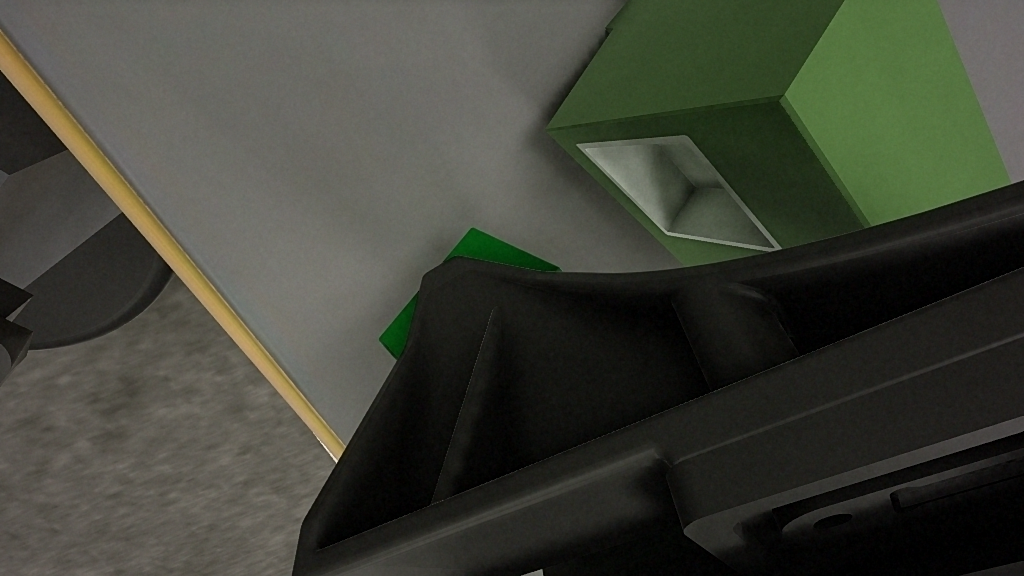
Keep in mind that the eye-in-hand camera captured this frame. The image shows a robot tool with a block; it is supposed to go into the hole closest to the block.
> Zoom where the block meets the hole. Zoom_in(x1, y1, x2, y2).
zoom_in(380, 0, 900, 520)
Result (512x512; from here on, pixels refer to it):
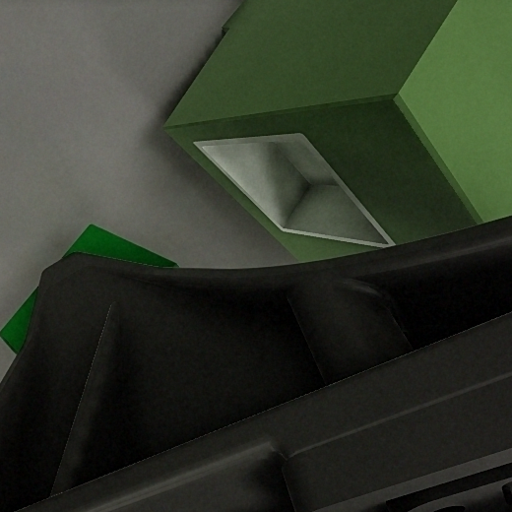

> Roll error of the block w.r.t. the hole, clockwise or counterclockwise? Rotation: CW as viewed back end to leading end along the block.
Clockwise

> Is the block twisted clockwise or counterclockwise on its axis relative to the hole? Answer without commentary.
Clockwise

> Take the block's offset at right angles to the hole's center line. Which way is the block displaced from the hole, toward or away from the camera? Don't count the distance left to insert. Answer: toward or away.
away

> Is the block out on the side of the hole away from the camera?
Yes

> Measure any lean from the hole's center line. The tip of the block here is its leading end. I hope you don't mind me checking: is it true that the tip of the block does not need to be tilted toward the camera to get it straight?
No

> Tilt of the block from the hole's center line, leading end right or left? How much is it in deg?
5 deg right

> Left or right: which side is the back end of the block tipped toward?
Left

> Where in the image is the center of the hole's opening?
(290, 192)

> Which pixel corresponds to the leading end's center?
(167, 283)

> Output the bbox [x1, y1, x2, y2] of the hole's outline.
[200, 139, 389, 244]

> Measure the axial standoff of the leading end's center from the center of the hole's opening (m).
0.037

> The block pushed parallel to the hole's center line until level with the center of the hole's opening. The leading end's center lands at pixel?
(240, 172)
